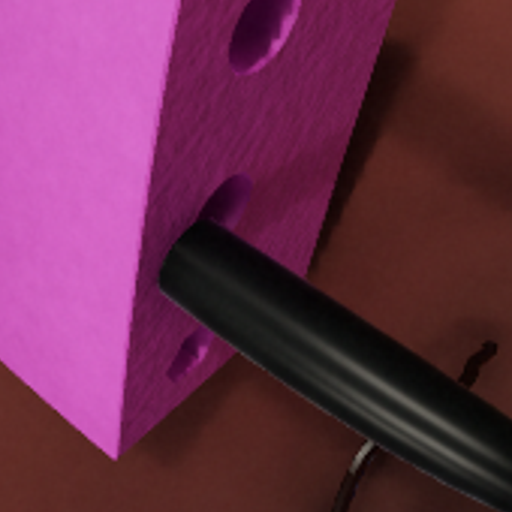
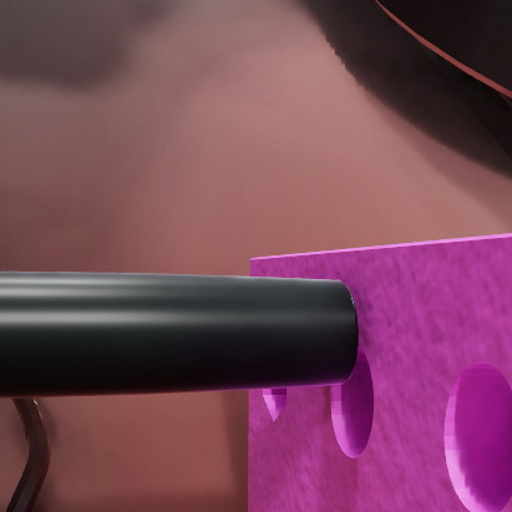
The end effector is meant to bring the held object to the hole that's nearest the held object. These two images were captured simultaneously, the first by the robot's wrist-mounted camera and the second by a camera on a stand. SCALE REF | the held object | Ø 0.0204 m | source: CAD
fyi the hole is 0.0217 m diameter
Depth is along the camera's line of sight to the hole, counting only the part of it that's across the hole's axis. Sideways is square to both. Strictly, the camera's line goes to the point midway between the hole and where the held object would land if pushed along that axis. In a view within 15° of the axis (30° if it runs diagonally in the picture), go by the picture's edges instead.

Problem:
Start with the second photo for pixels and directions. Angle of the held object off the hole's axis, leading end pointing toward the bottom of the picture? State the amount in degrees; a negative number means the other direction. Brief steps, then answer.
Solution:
Leading end at (342, 332)
50 mm back along its center line: (47, 334)
If it were straight, that would be at (47, 323)
The difference has a component of 11.0 px toward the bottom of the picture
At about 6.24 px/mm, that's 11.0 / 6.24 = 1.8 mm
Its back end leans asin(1.8 / 50) = 2° that way, so its leading end points toward the top of the picture
=> -2
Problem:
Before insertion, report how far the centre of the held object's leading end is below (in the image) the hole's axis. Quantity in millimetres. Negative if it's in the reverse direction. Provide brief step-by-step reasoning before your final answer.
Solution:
Leading end at (342, 332), hole at (350, 400)
Gap along the axis ≈ 0.7 mm
Pushed straight in, it lands at (345, 332)
Its miss has a component of 67.5 px toward the top of the picture
Scale that way ≈ 5.32 px/mm
Offset = 67.5 / 5.32 = 12.7 mm
=> -12.7
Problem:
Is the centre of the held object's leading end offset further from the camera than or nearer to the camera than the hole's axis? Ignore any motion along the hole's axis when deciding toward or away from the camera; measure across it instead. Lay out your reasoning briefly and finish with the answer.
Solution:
The second photo: leading end at (342, 332), hole at (350, 400)
The first photo: leading end at (185, 254), hole at (221, 214)
Let g be the gap along the axis, d the offset away from the second photo's camera, and s the offset downward in the second photo
s ≈ -12.7 mm
In the second photo it looks 1.4 mm out along the axis: 0.93 g + 0.37 d + 0.02 s = 1.4
In the first photo it looks 11.4 mm across the axis (down is positive): 0.64 d - 0.77 s = 11.4
Solving: g = 0.8 mm, d = 2.5 mm
=> Further
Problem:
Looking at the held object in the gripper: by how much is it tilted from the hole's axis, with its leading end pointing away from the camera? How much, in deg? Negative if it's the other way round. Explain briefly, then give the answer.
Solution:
If it were straight, the held object would be seen about 69° from end-on
It's seen about 71° from end-on
Its back end leans 71 - 69 = 2° further from the camera, so its leading end points nearer to the camera
=> -2
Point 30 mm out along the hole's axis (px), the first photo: (330, 288)
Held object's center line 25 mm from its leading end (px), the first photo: (278, 319)
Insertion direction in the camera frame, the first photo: [-0.84, -0.48, 0.25]
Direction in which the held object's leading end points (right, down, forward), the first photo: [-0.84, -0.50, 0.20]
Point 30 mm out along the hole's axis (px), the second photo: (185, 401)
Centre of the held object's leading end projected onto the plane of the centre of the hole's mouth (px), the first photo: (182, 252)
